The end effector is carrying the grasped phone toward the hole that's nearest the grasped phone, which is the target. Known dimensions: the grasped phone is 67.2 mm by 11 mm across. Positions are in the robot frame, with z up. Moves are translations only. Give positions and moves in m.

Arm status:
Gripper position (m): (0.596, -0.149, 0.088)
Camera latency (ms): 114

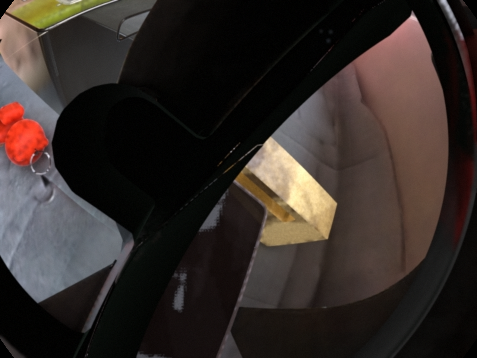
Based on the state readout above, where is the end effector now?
(0.596, -0.149, 0.088)
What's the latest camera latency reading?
114 ms
